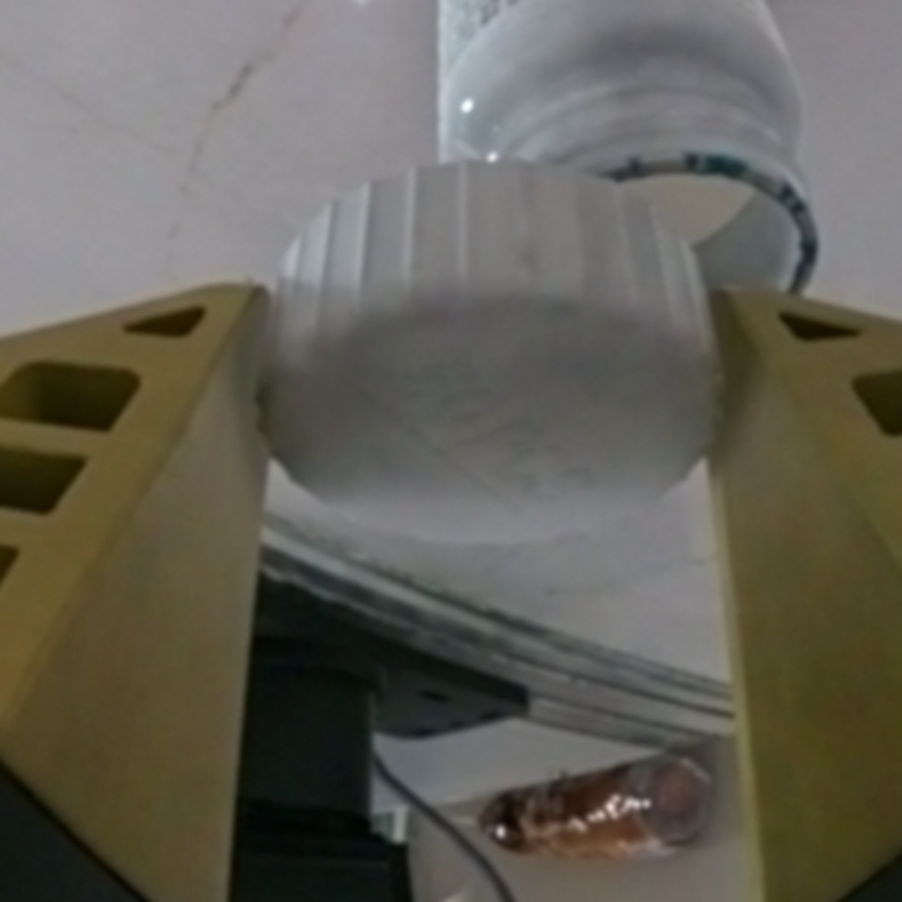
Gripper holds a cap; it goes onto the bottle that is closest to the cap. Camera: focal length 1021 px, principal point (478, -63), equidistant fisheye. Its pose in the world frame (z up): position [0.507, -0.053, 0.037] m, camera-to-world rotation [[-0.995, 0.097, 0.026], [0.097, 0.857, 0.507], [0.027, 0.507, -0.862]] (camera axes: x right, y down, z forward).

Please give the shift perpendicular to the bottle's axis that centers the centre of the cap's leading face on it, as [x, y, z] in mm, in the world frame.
[-17.0, 2.8, 0.0]
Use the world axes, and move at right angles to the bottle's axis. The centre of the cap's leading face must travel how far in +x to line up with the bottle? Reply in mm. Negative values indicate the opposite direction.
-17.0
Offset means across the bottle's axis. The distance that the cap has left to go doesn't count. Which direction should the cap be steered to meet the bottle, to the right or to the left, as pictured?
It should be steered to the right.
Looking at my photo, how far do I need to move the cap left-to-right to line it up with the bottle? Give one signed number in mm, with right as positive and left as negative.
+16.8 mm
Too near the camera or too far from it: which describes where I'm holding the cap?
Too near the camera.
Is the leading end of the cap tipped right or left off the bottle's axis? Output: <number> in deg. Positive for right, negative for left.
1
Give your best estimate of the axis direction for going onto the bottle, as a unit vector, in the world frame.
[0.00, 0.00, -1.00]
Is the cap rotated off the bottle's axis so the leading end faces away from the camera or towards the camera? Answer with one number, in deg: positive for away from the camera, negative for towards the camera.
2
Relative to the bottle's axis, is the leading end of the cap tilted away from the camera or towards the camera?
away
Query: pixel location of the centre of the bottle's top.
(654, 284)
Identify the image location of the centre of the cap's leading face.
(488, 315)
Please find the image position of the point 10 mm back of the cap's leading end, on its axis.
(490, 396)
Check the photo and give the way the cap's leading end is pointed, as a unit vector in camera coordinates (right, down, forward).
[-0.01, -0.47, 0.88]
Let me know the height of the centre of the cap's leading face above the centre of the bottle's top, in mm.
4.1
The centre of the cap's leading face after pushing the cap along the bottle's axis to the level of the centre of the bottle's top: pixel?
(487, 284)
